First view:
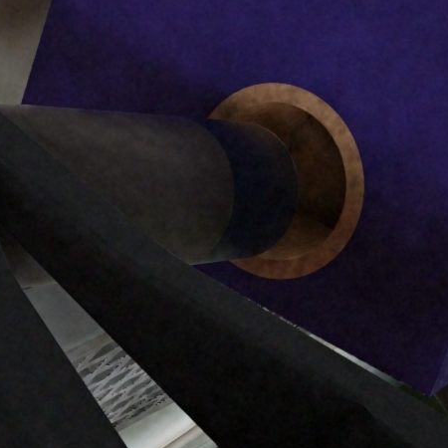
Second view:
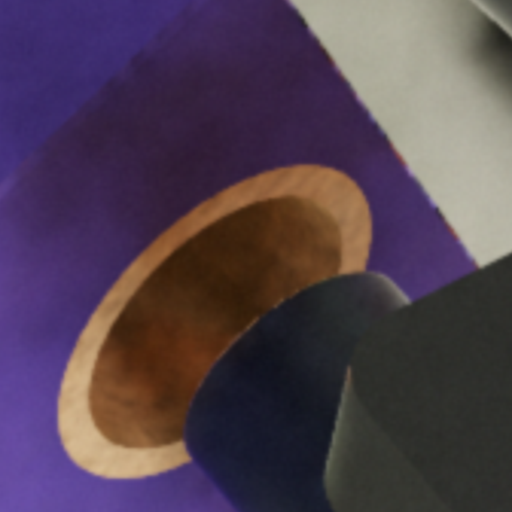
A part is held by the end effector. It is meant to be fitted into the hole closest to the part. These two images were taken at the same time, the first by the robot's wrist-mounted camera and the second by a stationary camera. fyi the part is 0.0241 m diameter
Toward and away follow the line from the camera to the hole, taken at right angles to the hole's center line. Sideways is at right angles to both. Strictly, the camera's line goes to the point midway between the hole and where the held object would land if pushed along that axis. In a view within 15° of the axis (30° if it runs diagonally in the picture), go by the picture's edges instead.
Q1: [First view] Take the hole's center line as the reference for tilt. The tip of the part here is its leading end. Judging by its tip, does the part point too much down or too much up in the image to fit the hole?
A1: down
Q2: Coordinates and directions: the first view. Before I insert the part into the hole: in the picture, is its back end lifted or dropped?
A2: Lifted
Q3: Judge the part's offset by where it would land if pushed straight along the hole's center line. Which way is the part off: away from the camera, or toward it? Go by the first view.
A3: away
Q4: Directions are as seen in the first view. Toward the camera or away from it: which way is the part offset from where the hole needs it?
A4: Away
